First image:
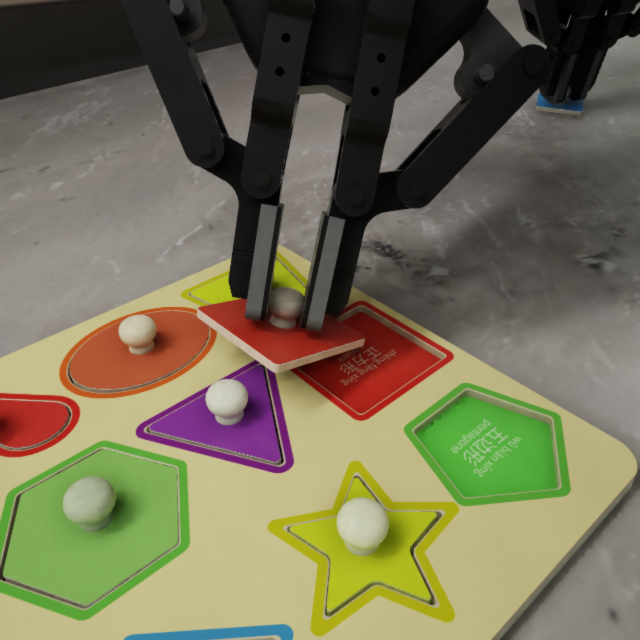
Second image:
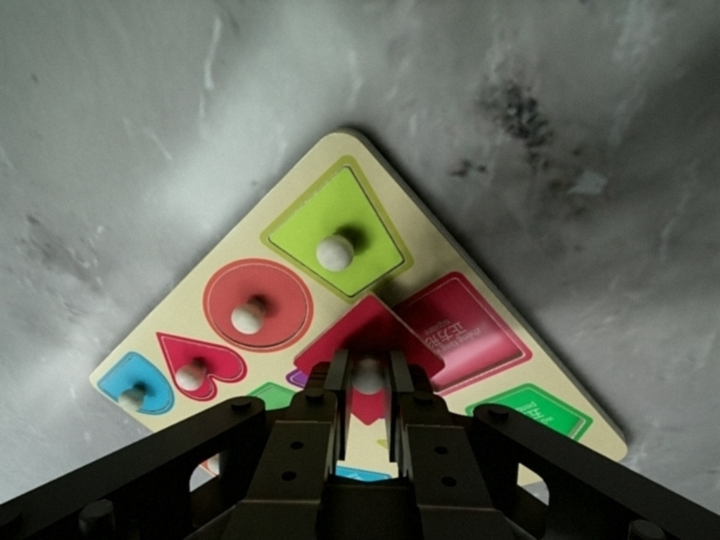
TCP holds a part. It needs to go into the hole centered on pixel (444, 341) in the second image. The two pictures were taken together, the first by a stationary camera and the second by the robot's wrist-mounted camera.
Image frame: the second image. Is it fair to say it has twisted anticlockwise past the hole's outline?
Yes
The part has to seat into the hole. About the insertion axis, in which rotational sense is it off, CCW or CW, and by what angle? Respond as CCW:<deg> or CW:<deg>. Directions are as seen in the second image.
CCW:2
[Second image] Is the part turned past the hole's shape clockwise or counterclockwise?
counterclockwise
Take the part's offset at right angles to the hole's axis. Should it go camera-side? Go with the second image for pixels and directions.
Yes.
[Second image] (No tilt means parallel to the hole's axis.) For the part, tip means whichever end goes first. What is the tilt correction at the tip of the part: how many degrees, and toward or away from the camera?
13° toward the camera
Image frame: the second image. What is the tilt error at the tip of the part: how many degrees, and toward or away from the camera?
13° away from the camera
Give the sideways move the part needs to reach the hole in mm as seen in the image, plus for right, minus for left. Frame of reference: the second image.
+27 mm
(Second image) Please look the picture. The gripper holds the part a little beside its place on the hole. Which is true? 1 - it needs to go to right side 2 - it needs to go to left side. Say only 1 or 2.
1
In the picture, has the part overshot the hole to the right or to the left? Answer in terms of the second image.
It has overshot to the left.
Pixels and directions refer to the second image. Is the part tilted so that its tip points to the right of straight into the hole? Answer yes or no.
no
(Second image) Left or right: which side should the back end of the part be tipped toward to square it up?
Left
